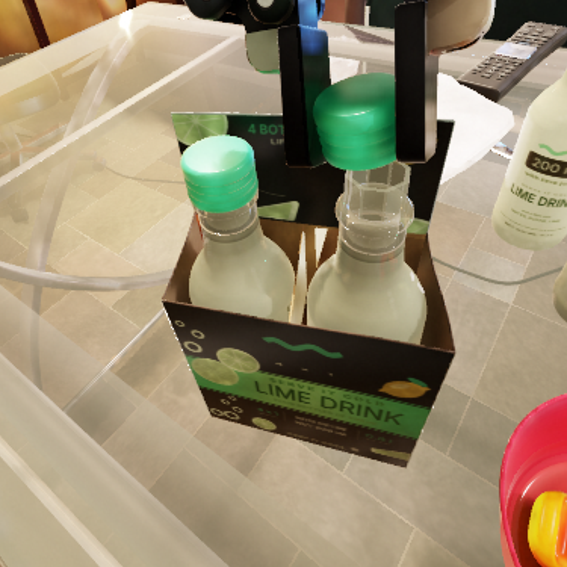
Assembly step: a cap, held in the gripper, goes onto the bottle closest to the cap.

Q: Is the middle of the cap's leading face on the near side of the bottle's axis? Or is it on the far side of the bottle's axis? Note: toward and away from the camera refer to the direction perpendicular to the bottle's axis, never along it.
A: near side
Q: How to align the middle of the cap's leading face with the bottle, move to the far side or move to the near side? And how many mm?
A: far side, 3.8 mm
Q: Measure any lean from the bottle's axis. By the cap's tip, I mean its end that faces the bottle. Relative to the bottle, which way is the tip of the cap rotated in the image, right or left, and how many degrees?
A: Right, 12 degrees
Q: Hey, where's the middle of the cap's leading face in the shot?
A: (367, 145)
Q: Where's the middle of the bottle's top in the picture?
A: (377, 171)
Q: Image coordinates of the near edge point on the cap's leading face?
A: (365, 172)
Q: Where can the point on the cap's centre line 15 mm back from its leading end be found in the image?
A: (359, 99)
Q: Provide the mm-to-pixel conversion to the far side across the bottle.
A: 1.9
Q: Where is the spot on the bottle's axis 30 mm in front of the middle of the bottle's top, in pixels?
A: (386, 81)
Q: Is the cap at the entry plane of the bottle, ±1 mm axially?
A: no
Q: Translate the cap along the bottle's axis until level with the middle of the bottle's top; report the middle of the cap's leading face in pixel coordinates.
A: (365, 178)
